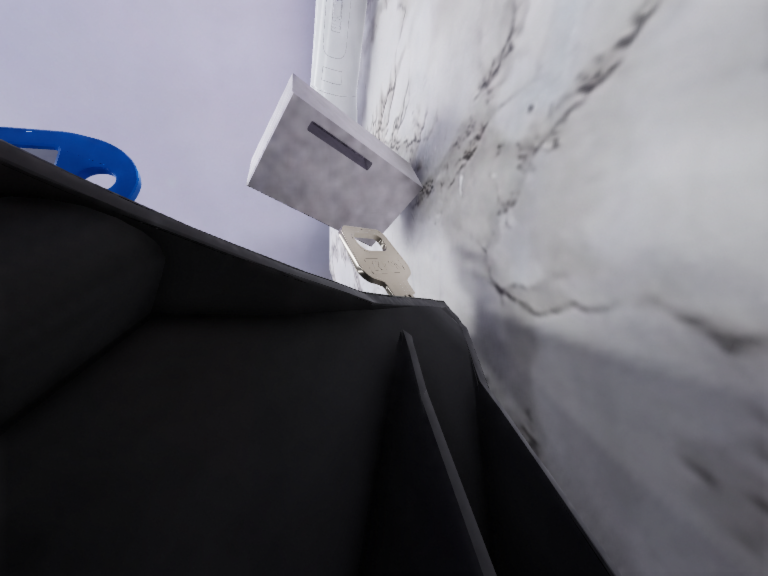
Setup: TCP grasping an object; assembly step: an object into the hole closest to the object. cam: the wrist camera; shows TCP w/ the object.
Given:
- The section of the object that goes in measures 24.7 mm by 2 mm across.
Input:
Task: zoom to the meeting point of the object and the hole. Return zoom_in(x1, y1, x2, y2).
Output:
zoom_in(150, 50, 440, 340)
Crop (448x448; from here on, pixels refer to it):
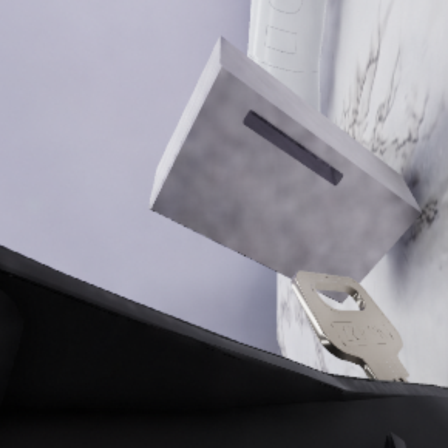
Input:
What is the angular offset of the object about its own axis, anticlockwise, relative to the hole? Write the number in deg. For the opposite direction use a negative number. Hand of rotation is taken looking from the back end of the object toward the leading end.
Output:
-1
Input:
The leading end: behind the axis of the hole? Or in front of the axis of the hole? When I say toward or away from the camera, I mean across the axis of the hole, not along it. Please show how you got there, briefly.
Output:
Leading end at x=323, y=276, hole at x=296, y=150
Gap along the axis ≈ 33.4 mm
Pushed straight in, it lands at x=304, y=198
Its miss has a component of 48.2 px away from the viewer
Scale that way ≈ 4.03 px/mm
Offset = 48.2 / 4.03 = 12.0 mm
Answer: behind
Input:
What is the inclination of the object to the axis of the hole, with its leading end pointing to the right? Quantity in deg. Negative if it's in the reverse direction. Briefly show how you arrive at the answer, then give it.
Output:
Leading end at x=323, y=276
20 mm back along its center line: x=375, y=354
If it were straight, that would be at x=340, y=344
The difference has a component of 32.8 px to the right
At about 5.35 px/mm, that's 32.8 / 5.35 = 6.1 mm
Its back end leans asin(6.1 / 20) = 18° that way, so its leading end points to the left
Answer: -18
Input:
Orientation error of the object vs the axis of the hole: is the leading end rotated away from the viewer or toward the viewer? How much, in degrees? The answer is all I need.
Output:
24° toward
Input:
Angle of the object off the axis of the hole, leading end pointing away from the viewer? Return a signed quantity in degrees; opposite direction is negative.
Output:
-24
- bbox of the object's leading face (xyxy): [286, 268, 355, 283]
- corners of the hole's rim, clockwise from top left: x=249, y=108, x=344, y=175, x=336, y=186, x=241, y=123
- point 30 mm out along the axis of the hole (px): x=312, y=216
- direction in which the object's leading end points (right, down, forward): [-0.52, -0.81, 0.26]
